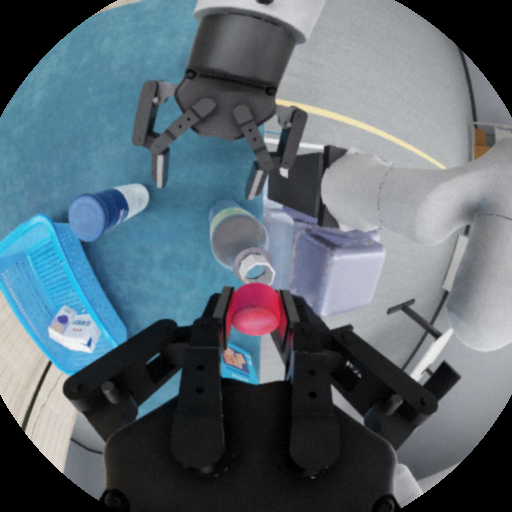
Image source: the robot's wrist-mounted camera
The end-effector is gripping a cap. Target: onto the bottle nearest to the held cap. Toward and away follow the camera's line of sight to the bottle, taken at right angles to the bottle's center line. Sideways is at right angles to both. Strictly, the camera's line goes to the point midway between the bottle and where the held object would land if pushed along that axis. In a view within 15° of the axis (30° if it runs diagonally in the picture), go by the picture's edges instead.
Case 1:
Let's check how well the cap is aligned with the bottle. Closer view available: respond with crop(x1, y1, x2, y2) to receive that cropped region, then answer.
crop(180, 240, 280, 340)
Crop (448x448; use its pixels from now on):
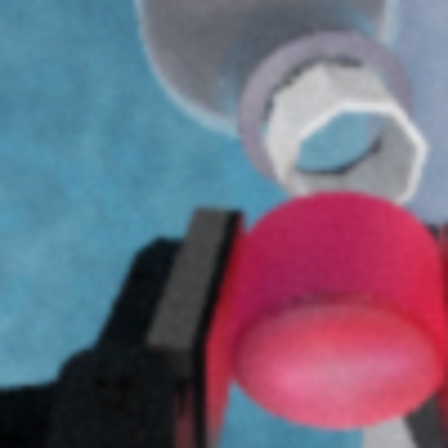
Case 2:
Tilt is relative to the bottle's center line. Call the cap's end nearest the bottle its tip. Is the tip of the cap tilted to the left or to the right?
The tip is tilted to the right.
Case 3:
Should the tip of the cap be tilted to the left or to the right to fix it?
The tip should be tilted to the left.
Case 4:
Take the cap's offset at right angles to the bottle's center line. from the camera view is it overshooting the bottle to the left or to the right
to the left
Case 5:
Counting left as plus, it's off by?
9.4 mm
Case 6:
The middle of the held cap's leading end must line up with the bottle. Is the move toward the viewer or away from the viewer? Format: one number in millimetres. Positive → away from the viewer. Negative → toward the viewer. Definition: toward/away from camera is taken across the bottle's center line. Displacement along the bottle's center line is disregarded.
-3.5
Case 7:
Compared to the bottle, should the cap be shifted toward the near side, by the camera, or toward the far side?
Toward the near side, 3.5 mm.
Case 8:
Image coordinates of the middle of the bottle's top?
(356, 167)
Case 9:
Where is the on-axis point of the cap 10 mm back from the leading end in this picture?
(338, 319)
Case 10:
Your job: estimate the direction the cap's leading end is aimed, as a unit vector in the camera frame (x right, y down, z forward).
[0.01, -0.53, 0.85]
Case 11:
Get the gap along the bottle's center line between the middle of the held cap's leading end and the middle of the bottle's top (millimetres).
17.7
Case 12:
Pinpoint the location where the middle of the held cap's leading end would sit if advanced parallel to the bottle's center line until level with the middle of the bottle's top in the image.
(312, 208)
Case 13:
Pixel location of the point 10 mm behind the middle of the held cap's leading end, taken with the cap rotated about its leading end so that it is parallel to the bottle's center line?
(357, 309)
